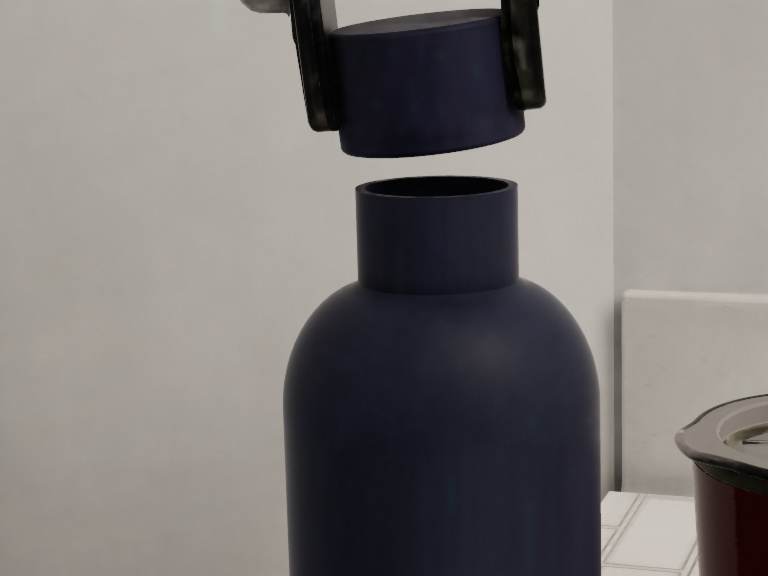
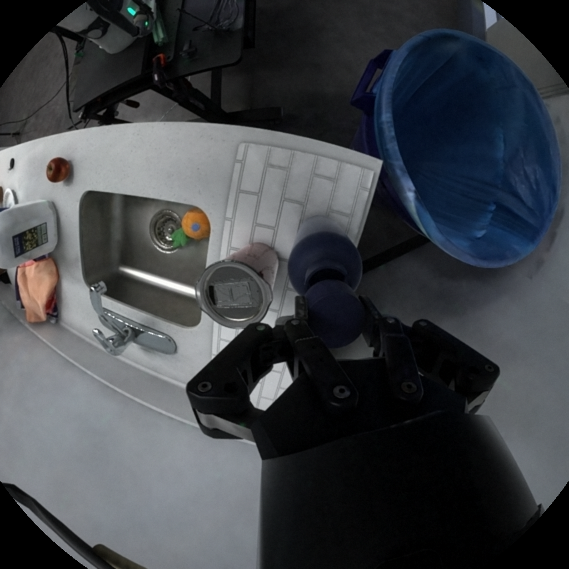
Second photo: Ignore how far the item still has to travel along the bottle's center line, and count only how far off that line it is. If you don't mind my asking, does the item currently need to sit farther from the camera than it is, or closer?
closer
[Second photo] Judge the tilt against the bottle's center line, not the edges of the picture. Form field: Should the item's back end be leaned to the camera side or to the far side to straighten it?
The back end should be leaned 2° to the far side.
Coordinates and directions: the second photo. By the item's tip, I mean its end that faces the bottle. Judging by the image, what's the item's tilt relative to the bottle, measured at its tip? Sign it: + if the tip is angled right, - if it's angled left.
-6°
